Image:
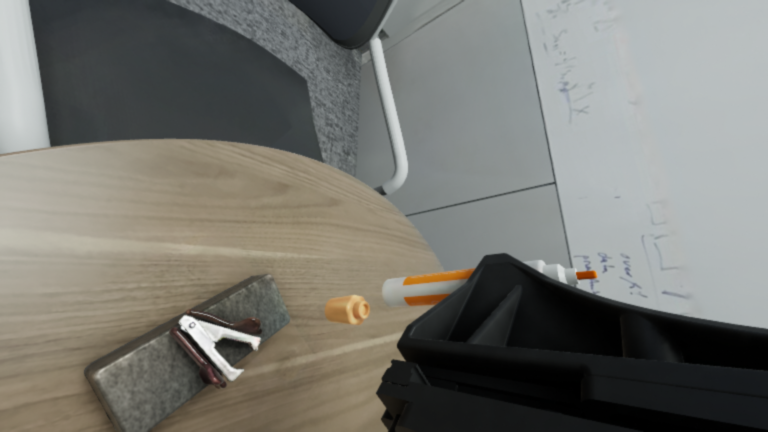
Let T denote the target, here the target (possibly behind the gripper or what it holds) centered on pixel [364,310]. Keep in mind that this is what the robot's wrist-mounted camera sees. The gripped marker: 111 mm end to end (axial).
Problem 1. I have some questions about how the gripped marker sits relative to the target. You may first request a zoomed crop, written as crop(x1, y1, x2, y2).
crop(350, 220, 450, 320)
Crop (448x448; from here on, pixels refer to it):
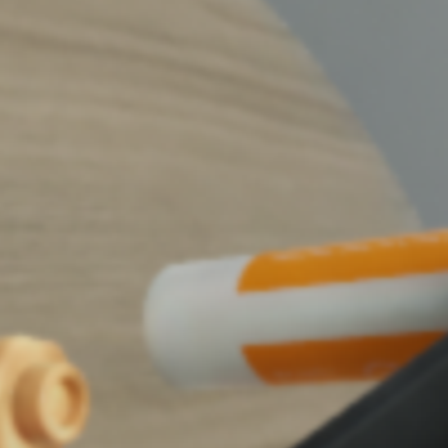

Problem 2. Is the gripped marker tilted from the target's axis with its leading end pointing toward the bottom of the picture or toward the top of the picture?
down

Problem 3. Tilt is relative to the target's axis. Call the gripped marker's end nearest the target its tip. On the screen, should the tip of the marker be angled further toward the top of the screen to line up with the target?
Yes

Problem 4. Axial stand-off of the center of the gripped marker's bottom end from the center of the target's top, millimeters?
11.8 mm

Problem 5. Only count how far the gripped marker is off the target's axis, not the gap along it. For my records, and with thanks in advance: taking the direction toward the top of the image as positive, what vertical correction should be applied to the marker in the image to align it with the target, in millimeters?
-10.0 mm

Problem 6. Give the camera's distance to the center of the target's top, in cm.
19.6 cm

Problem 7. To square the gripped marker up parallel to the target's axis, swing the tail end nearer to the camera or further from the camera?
further

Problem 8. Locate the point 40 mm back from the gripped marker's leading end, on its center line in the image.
(427, 305)

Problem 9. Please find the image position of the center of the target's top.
(67, 403)

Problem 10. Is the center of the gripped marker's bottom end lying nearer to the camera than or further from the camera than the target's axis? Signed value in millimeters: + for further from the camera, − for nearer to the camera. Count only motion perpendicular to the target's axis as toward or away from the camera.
11.5

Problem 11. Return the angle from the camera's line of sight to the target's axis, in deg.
49°

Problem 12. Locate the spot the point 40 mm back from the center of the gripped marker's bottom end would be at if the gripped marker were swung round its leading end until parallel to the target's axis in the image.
(435, 315)

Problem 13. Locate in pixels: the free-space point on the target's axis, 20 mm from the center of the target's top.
(181, 402)

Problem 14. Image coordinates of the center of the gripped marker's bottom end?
(181, 326)
